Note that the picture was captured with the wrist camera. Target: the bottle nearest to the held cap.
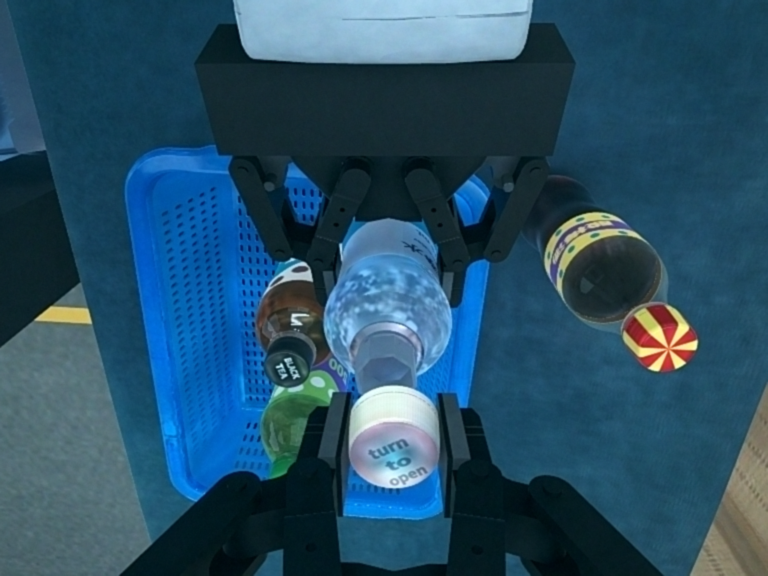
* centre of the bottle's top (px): (385, 379)
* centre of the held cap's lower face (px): (394, 421)
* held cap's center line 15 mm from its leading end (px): (394, 452)
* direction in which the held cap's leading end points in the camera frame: [0.02, -0.44, 0.90]
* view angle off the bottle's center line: 36 deg
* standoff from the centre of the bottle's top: 29.1 mm
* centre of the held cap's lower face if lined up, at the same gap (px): (384, 429)
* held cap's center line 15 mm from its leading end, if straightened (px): (394, 452)
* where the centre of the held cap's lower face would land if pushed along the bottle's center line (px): (394, 372)

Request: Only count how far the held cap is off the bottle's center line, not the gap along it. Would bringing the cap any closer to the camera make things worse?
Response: Yes

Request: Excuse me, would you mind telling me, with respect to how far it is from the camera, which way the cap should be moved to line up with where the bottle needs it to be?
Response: Farther from the camera

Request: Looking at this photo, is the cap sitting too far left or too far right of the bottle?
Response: It's sitting too far right.
